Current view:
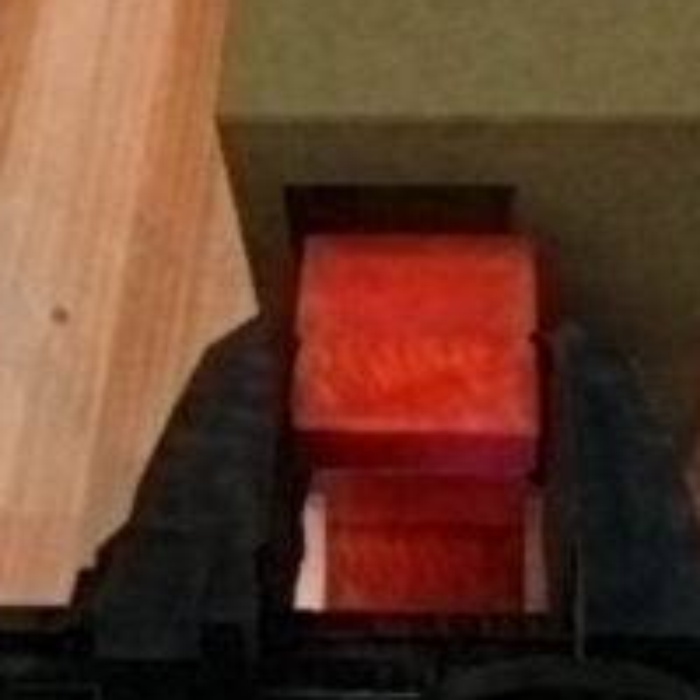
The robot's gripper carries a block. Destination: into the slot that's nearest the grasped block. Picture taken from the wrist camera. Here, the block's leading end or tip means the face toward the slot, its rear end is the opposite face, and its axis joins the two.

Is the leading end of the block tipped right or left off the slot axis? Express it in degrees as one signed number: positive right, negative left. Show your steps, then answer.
Leading end at (425, 372)
30 mm back along its center line: (418, 562)
If it were straight, that would be at (420, 575)
The difference has a component of 2.5 px left
At about 7.73 px/mm, that's 2.5 / 7.73 = 0.3 mm
Its rear end leans asin(0.3 / 30) = 1° that way, so its leading end points right
Final answer: 1
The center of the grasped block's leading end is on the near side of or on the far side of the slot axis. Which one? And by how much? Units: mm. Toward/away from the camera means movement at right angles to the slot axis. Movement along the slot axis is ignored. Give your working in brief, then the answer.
Leading end at (425, 372), slot at (406, 312)
Gap along the axis ≈ 8.2 mm
Pushed straight in, it lands at (426, 322)
Its miss has a component of 10.1 px to the far side
Scale that way ≈ 3.56 px/mm
Offset = 10.1 / 3.56 = 2.8 mm
Final answer: Far side, 2.8 mm
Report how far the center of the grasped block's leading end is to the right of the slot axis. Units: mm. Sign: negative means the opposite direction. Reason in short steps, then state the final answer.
Leading end at (425, 372), slot at (406, 312)
Gap along the axis ≈ 8.2 mm
Pushed straight in, it lands at (426, 322)
Its miss has a component of 19.8 px right
Scale that way ≈ 6.97 px/mm
Offset = 19.8 / 6.97 = 2.8 mm
Final answer: 2.8
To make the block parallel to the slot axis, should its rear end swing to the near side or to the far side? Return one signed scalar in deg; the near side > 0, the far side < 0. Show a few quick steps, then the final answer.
Leading end at (425, 372)
30 mm back along its center line: (418, 562)
If it were straight, that would be at (420, 575)
The difference has a component of 10.5 px to the near side
At about 2.77 px/mm, that's 10.5 / 2.77 = 3.8 mm
Its rear end leans asin(3.8 / 30) = 7° that way, so its leading end points to the far side
Final answer: -7
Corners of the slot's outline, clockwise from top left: (281, 184), (518, 184), (504, 411), (321, 409)
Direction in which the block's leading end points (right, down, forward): [0.04, -0.79, 0.62]
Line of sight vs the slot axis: 59°
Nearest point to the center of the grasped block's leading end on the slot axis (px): (405, 362)
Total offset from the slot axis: 4.0 mm
